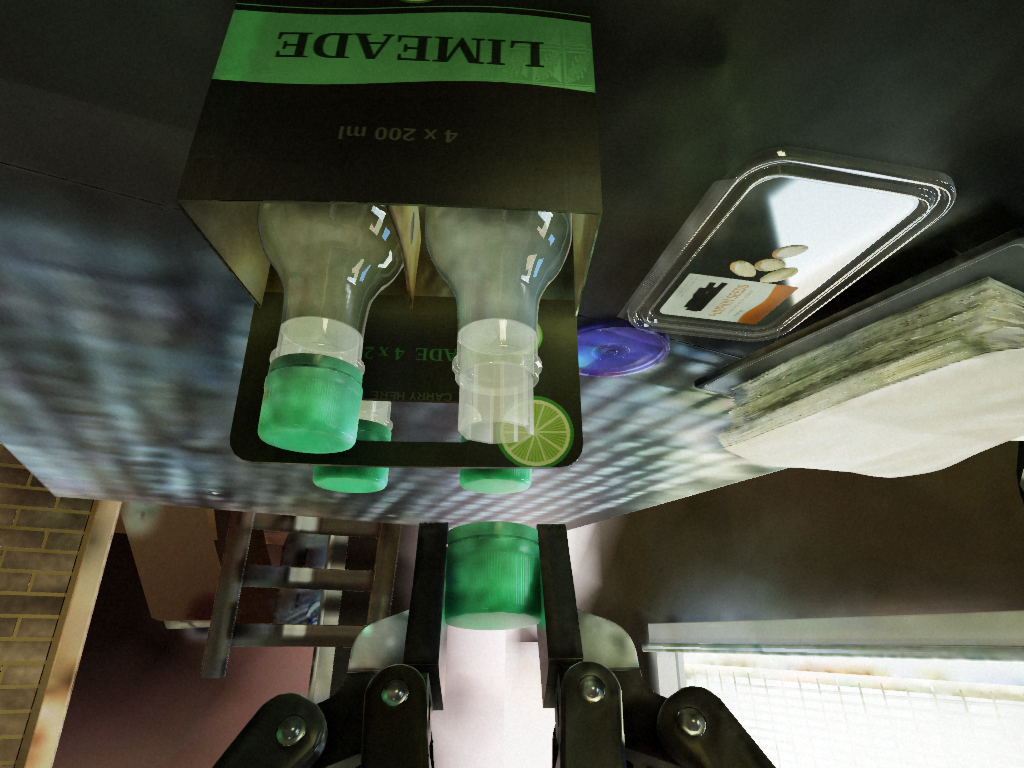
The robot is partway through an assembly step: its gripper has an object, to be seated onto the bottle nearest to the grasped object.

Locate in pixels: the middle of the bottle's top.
[496, 432]

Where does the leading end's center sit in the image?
[493, 537]

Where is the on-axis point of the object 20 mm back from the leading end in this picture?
[492, 618]

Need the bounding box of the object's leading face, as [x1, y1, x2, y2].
[444, 520, 541, 551]

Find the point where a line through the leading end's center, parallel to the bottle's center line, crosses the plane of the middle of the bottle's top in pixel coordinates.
[494, 434]

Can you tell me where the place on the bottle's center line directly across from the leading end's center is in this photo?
[495, 536]

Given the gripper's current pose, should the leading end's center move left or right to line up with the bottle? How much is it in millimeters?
right, 1 mm

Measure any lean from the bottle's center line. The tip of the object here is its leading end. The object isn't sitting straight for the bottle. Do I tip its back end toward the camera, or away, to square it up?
Away

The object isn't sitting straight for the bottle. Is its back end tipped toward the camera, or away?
Toward

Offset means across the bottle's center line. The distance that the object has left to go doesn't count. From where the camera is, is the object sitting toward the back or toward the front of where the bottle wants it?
back

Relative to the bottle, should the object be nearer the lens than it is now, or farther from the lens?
Nearer
